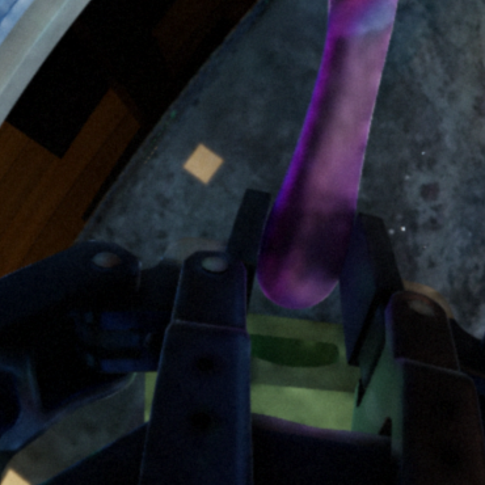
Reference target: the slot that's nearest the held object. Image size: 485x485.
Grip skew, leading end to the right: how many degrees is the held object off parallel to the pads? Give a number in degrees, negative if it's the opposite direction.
2

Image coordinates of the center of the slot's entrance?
[294, 352]

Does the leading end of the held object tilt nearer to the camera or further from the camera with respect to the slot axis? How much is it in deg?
further, 10 degrees

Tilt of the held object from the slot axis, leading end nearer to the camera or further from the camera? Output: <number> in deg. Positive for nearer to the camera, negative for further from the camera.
-10

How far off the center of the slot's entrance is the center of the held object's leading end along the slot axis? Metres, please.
0.0170 m

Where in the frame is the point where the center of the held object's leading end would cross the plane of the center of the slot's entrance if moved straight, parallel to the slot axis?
[281, 345]

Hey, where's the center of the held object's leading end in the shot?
[292, 301]

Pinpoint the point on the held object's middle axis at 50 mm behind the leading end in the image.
[330, 147]

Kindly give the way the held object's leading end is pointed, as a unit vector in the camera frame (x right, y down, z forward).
[-0.18, 0.77, 0.62]
